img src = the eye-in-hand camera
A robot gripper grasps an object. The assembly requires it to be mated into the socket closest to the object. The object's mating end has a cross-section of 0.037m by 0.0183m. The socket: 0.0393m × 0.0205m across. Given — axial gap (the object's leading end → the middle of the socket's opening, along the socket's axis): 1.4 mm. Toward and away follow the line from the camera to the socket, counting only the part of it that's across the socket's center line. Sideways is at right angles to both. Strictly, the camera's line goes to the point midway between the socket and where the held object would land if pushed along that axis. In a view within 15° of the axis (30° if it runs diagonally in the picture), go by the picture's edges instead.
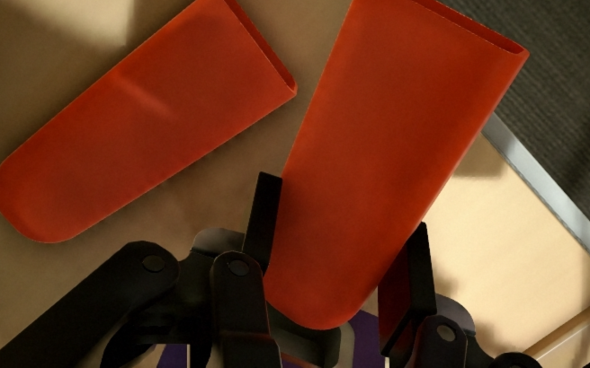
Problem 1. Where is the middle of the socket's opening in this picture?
[282, 324]

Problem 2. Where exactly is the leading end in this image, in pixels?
[293, 305]

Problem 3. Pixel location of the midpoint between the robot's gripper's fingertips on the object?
[332, 218]

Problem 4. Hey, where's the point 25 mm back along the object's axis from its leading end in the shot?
[324, 246]

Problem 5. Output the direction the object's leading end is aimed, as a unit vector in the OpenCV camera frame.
[-0.39, 0.82, 0.42]

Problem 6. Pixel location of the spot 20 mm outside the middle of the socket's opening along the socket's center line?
[307, 282]

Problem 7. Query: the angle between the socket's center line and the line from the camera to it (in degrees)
44

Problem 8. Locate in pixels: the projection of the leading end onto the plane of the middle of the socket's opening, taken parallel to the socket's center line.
[291, 308]

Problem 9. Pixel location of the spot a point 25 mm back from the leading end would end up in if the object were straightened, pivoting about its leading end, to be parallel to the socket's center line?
[324, 252]

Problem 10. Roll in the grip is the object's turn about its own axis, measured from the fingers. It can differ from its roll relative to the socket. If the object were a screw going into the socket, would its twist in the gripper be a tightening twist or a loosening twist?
It would be a tightening twist of 27 degrees.

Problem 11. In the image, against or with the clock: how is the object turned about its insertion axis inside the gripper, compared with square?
with the clock

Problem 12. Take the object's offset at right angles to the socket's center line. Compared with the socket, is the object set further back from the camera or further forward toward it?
Further back

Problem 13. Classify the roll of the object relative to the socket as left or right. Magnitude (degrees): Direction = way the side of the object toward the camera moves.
24 degrees left

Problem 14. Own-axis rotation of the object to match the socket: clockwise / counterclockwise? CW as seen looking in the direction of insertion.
Counterclockwise

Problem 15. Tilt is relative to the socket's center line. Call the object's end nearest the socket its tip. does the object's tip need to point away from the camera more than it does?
yes

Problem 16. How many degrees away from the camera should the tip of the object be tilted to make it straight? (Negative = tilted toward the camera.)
7°

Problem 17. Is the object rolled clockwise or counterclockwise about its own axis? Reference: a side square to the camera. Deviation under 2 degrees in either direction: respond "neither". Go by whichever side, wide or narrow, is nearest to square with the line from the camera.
Clockwise
